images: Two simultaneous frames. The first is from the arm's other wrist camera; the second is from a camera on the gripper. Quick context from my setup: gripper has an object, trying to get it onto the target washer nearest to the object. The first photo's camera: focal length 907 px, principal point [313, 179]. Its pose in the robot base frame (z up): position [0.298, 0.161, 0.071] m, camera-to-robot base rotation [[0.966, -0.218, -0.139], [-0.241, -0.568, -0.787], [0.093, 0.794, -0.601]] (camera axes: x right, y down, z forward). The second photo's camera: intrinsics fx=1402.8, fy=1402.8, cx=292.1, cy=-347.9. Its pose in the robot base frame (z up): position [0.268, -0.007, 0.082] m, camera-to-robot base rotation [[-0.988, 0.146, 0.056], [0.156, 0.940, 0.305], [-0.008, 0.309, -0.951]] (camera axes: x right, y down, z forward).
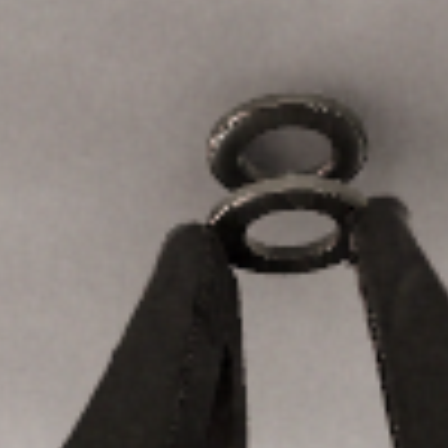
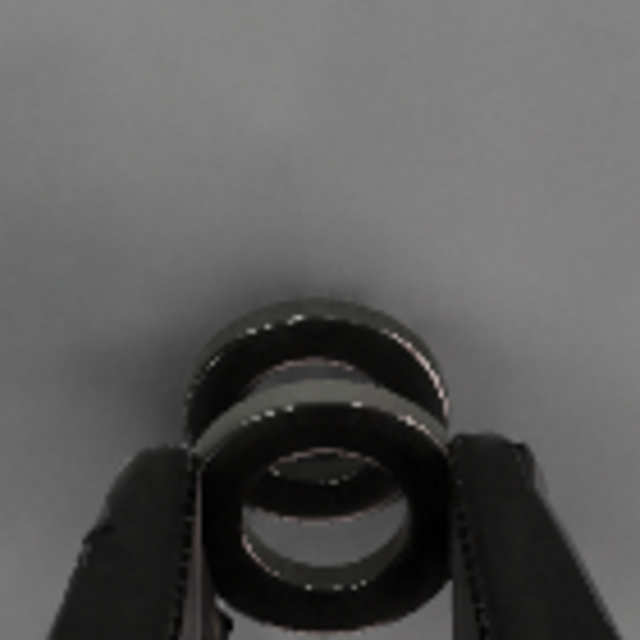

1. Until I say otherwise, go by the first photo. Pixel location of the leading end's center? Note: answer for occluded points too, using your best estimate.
[290, 222]

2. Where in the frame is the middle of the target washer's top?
[288, 158]

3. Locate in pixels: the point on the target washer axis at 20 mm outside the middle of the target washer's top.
[302, 304]

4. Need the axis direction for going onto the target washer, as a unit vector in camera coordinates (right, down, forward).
[-0.09, -0.79, 0.60]

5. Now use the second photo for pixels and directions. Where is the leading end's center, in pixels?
[325, 499]

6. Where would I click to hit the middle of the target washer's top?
[315, 425]

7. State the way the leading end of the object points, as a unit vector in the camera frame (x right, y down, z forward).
[0.00, -0.26, 0.97]

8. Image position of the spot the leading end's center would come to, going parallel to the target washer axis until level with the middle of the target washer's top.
[324, 403]

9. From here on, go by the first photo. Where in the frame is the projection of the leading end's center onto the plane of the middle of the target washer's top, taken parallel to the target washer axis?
[285, 169]

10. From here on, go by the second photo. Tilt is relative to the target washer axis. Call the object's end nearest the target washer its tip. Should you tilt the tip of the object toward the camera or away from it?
toward

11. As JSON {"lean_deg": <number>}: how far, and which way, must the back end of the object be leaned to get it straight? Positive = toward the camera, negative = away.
{"lean_deg": -3}

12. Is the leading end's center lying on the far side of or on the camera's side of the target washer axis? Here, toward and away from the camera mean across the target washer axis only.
Camera's side

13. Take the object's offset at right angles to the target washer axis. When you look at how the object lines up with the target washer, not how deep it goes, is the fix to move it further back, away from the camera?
Yes

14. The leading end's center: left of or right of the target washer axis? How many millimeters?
1 mm right

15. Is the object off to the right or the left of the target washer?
It's off to the right.

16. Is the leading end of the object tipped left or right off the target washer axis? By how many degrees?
1 degree left

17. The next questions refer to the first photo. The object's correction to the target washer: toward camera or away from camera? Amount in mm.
Toward camera, 2 mm.

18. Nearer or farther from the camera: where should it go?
nearer

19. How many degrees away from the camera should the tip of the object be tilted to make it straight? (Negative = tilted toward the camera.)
3°

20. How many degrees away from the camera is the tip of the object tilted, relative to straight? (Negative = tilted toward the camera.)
-3°
